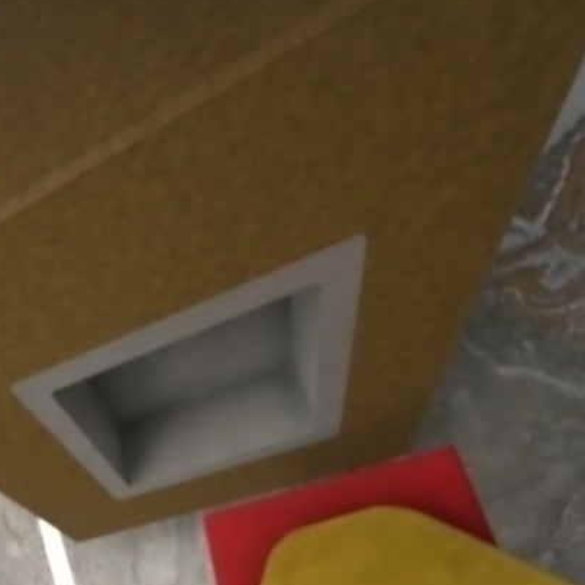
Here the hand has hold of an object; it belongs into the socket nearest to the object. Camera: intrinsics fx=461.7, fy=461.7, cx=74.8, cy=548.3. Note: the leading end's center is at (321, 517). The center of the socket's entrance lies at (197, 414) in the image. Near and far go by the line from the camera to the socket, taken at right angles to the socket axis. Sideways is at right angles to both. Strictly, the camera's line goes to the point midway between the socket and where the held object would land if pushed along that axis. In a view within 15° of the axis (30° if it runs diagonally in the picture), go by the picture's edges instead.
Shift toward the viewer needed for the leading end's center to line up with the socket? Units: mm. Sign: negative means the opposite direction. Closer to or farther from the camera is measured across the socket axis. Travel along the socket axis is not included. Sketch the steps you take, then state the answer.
Leading end at (321, 517), socket at (197, 414)
Gap along the axis ≈ 17.2 mm
Pushed straight in, it lands at (293, 429)
Its miss has a component of 45.5 px away from the viewer
Scale that way ≈ 3.01 px/mm
Offset = 45.5 / 3.01 = 15.1 mm
Answer: 15.1

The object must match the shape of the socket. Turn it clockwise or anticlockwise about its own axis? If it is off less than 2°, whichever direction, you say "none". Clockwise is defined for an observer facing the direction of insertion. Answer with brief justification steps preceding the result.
Across its leading end, its midline runs from (225, 542) to (437, 488)
Matched to the socket, that would run from (223, 540) to (435, 492)
So it's rolled about 5° anticlockwise
Answer: Clockwise

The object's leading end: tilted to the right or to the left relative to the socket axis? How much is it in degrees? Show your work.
Leading end at (321, 517)
10 mm back along its center line: (338, 575)
If it were straight, that would be at (339, 575)
The difference has a component of 1.1 px to the left
At about 7.18 px/mm, that's 1.1 / 7.18 = 0.2 mm
Its rear end leans asin(0.2 / 10) = 1° that way, so its leading end points to the right
Answer: 1° right

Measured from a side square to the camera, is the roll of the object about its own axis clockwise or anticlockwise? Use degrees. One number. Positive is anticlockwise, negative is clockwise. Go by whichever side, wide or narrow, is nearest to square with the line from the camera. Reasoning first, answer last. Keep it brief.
Across its leading end, its midline runs from (225, 542) to (437, 488)
Square to the camera, that would run from (225, 542) to (437, 487)
So it's rolled about 1° clockwise
Answer: -1

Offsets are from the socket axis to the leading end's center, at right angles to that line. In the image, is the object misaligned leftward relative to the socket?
No
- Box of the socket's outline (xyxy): [48, 280, 321, 487]
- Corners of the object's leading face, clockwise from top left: (200, 515), (456, 442), (424, 520), (242, 561)
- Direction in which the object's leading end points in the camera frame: [-0.09, -0.94, 0.34]
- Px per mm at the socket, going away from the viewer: 3.4
